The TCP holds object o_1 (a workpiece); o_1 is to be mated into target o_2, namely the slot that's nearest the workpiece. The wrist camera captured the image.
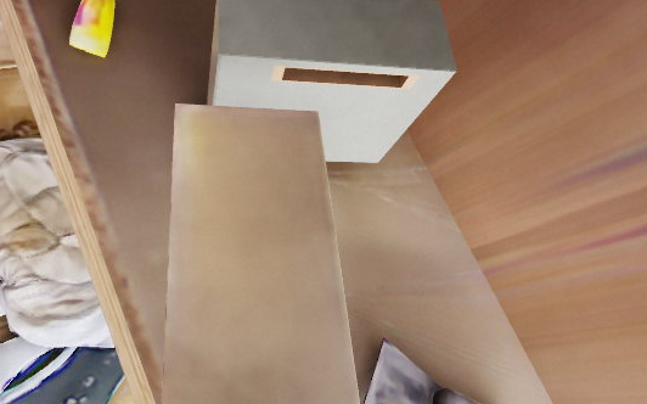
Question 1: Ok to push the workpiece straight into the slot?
No. Swing the workpiece's tail end 5 degrees away from the camera, pivoting on its leading end. Twist it 3 degrees counterclockwise, as seen from its tail end. Move the workpiece 33.2 mm right and 17.2 mm away from the camera. Then slide it straight in.
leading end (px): [248, 111]
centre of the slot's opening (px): [345, 78]
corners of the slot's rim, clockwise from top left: [285, 67], [409, 75], [401, 87], [281, 80]
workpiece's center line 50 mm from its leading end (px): [257, 267]
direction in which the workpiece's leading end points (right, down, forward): [-0.08, -0.86, 0.50]
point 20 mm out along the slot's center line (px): [352, 126]
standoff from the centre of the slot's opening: 20.6 mm
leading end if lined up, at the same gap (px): [352, 128]
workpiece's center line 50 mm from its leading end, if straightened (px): [253, 272]
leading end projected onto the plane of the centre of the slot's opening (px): [246, 57]
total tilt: 5 degrees
